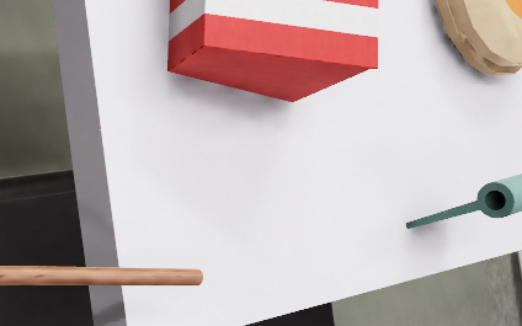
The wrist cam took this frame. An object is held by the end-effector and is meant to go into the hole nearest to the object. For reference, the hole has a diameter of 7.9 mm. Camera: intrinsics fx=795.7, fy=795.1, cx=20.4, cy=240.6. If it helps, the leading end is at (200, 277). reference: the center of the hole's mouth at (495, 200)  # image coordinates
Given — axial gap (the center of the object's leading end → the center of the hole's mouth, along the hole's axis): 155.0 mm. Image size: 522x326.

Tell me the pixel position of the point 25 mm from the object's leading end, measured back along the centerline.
(124, 276)

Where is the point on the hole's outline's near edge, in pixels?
(504, 197)

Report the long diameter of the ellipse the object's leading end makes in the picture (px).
17

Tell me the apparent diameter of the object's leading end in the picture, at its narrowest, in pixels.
8

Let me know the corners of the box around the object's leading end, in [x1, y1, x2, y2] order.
[196, 268, 204, 285]

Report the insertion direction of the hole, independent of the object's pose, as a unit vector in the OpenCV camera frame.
[0.84, -0.19, 0.50]

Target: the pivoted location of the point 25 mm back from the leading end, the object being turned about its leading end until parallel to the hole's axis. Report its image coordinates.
(137, 295)

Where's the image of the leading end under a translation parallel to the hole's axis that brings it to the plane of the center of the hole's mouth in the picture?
(481, 193)

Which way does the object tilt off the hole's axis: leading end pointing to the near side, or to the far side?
near side

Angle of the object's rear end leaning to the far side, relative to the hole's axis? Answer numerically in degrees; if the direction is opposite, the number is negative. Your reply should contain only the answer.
12

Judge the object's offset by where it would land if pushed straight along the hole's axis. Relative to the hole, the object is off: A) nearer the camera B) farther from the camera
B

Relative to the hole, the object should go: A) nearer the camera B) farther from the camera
A

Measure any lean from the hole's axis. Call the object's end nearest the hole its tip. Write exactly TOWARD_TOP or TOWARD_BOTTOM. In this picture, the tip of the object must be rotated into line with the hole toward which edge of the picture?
TOWARD_TOP

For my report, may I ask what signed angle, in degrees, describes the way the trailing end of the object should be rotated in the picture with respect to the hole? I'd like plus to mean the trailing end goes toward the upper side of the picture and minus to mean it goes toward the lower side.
-15°
